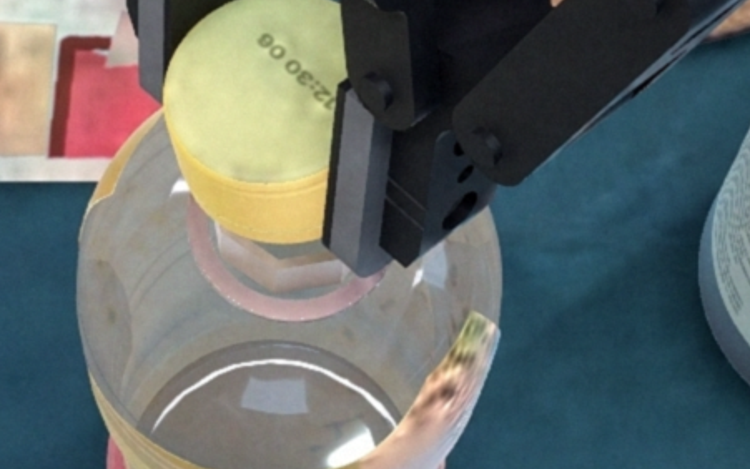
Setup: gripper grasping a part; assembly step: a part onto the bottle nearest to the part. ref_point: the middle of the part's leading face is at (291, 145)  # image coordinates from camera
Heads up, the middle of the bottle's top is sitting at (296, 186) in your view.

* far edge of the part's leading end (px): (301, 48)
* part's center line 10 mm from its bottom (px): (281, 110)
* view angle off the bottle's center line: 16.8°
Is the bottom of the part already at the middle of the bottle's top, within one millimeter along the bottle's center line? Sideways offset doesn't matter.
no
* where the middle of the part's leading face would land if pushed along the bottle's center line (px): (288, 196)
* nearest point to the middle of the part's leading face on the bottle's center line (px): (299, 134)
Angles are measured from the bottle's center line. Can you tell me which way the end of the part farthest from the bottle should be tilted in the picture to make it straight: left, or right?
Right
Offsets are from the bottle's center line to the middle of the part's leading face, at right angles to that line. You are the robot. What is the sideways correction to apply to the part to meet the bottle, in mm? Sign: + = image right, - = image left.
+1.0 mm
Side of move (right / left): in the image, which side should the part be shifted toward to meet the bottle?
Right
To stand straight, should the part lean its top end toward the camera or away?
toward
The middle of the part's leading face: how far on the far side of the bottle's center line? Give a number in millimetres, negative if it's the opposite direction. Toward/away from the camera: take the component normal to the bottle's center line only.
-1.6
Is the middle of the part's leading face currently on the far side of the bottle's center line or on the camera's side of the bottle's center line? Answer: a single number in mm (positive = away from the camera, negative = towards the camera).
-1.6
